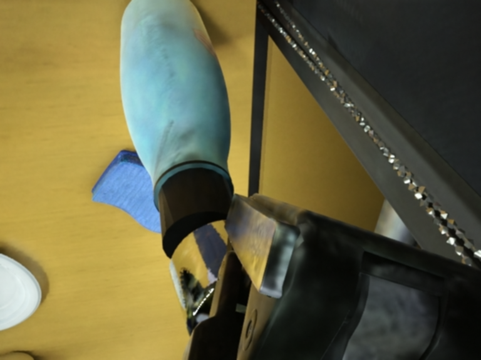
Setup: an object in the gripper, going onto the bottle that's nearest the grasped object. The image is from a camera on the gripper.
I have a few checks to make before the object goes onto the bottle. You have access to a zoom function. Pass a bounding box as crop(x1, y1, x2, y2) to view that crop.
crop(150, 160, 350, 360)
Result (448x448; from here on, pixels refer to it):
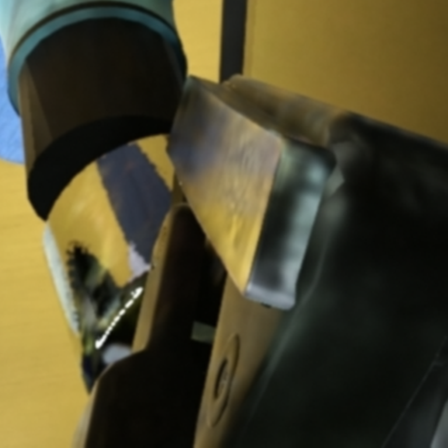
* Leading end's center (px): [152, 226]
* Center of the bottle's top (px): [118, 181]
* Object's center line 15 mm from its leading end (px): [180, 284]
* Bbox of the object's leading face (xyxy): [42, 132, 254, 310]
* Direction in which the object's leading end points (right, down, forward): [-0.35, -0.47, 0.81]
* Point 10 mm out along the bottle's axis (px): [126, 222]
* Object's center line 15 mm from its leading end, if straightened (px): [167, 296]
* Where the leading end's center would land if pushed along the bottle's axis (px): [140, 174]

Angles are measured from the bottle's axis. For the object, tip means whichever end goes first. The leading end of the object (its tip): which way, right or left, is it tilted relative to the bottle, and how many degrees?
Left, 9.1°

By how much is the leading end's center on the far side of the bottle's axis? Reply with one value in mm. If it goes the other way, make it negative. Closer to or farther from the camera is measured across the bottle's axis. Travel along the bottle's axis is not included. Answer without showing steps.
-0.5

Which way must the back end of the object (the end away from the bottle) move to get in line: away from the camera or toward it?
Away from the camera

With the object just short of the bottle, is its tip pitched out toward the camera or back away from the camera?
Back away from the camera
